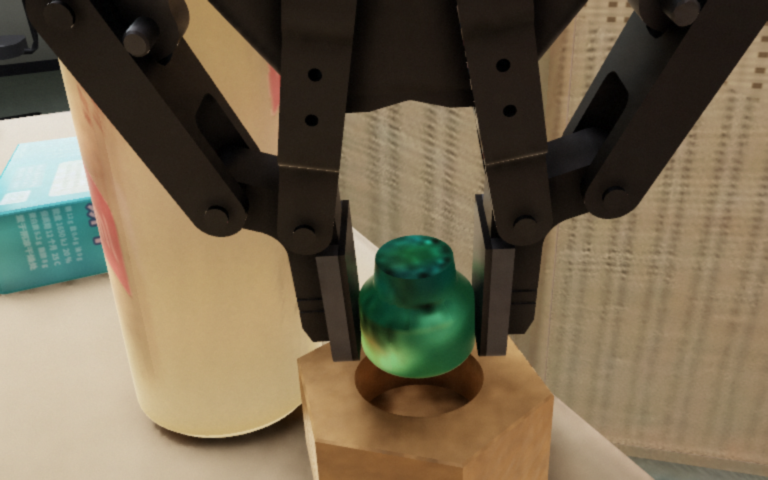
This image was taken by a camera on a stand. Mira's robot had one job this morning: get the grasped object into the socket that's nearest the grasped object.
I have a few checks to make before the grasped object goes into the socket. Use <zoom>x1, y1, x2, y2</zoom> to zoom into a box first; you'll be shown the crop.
<zoom>310, 160, 620, 470</zoom>
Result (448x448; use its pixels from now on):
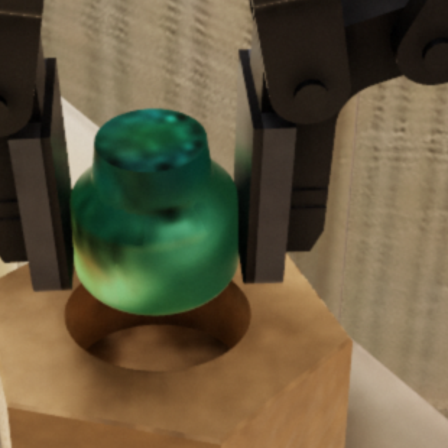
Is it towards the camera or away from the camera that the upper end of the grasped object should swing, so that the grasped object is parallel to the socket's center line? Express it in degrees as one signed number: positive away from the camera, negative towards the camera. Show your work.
Bottom at [156, 259]
20 mm back along its center line: [151, 176]
If it were straight, that would be at [154, 167]
The difference has a component of 7.2 px towards the camera
At about 2.57 px/mm, that's 7.2 / 2.57 = 2.8 mm
Its upper end leans asin(2.8 / 20) = 8° that way, so its bottom points away from the camera
Answer: +8
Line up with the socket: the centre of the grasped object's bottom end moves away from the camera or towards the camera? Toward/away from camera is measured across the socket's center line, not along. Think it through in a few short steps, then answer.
Bottom at [156, 259], socket at [157, 310]
Gap along the axis ≈ 10.4 mm
Pushed straight in, it lands at [157, 304]
Its miss has a component of 5.7 px away from the camera
Scale that way ≈ 3.03 px/mm
Offset = 5.7 / 3.03 = 1.9 mm
Answer: Towards
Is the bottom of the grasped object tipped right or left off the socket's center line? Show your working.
Bottom at [156, 259]
20 mm back along its center line: [151, 176]
If it were straight, that would be at [154, 167]
The difference has a component of 2.9 px left
At about 5.47 px/mm, that's 2.9 / 5.47 = 0.5 mm
Its upper end leans asin(0.5 / 20) = 1° that way, so its bottom points right
Answer: Right
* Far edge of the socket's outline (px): [156, 259]
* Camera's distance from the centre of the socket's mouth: 19.8 cm
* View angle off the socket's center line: 54°
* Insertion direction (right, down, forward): [0.04, 0.91, 0.42]
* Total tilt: 8°
